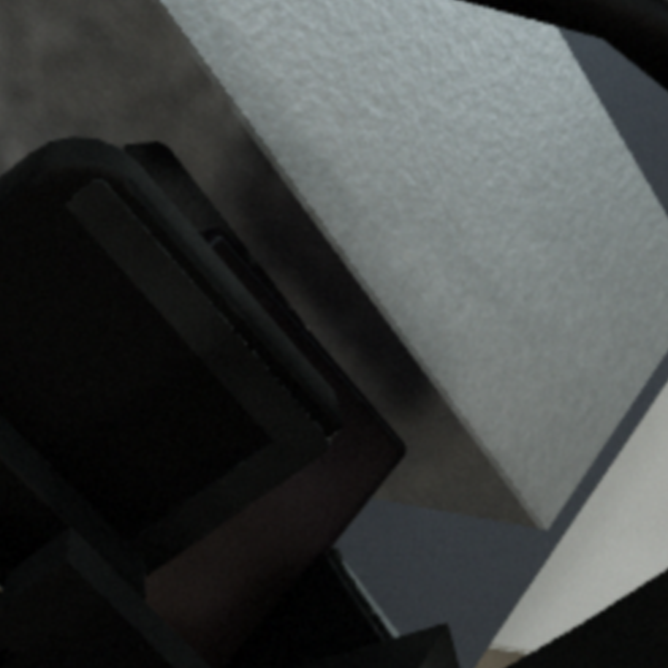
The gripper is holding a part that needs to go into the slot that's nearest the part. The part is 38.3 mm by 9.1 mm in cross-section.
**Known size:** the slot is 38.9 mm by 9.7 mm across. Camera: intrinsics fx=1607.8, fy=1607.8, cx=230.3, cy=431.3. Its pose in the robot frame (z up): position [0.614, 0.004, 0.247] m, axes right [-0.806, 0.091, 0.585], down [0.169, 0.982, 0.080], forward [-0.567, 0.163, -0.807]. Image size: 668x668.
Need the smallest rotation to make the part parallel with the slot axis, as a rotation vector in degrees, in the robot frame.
[2, -3, 0]
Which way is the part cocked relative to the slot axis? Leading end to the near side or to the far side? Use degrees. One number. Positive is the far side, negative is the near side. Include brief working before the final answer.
If it were straight, the part would be seen about 66° from end-on
It's seen about 69° from end-on
Its rear end leans 69 - 66 = 3° to the far side, so its leading end points to the near side
So: -3
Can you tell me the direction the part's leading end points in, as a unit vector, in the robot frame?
[-0.79, -0.61, 0.07]
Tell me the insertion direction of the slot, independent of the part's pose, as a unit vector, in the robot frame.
[-0.79, -0.62, 0.00]
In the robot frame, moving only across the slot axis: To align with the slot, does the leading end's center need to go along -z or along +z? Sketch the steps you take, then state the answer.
Move right ≈ -12.0 mm, along [-0.54, 0.69, 0.48]
Move to the far side ≈ 2.2 mm, along [-0.30, 0.38, -0.88]
z: -12.0 × 0.48 + 2.2 × -0.88 = -7.7 mm
So: -z
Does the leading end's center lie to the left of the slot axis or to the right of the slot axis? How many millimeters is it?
right, 12.0 mm
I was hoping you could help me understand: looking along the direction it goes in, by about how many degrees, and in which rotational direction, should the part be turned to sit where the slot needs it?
6° clockwise
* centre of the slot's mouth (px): (235, 264)
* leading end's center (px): (302, 339)
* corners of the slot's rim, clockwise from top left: (117, 145), (163, 140), (346, 377), (297, 372)
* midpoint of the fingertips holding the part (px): (188, 449)
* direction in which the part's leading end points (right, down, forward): [0.62, -0.73, 0.29]
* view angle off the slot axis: 65°
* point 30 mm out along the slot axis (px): (83, 449)
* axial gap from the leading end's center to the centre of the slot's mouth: 3.1 mm
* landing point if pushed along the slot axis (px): (317, 320)
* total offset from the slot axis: 12.2 mm
